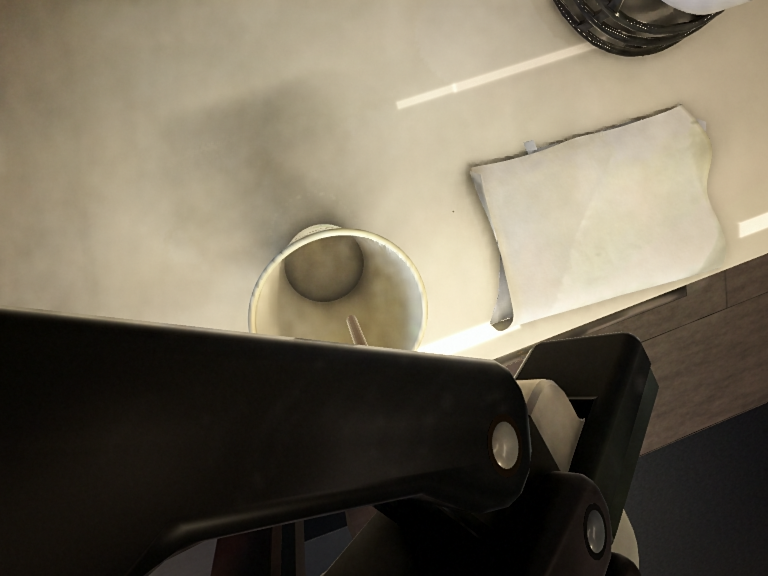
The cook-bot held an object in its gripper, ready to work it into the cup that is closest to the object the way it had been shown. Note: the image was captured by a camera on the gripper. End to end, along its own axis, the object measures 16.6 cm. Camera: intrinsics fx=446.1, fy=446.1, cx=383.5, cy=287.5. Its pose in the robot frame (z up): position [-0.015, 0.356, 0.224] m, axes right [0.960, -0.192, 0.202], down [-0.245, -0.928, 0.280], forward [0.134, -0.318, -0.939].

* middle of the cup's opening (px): [341, 318]
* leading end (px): [351, 319]
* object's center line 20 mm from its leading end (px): [355, 330]
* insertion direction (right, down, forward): [-0.20, -0.28, 0.94]
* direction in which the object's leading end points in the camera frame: [-0.16, -0.17, 0.97]
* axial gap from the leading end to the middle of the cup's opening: 5.7 mm
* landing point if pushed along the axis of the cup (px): [349, 315]
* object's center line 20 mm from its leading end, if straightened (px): [357, 335]
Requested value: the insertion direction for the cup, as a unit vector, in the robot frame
[0.00, 0.00, -1.00]
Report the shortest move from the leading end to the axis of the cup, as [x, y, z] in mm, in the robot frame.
[-4.4, -0.5, 0.0]
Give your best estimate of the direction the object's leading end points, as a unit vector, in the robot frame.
[0.02, -0.12, -0.99]
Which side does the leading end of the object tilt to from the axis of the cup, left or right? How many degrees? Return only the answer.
0 deg
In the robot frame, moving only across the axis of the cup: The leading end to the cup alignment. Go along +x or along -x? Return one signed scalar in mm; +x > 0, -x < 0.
-4.4
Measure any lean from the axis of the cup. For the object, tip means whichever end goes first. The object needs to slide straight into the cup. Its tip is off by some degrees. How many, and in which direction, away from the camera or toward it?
7 degrees, away from the camera.
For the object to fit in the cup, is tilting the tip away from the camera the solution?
No
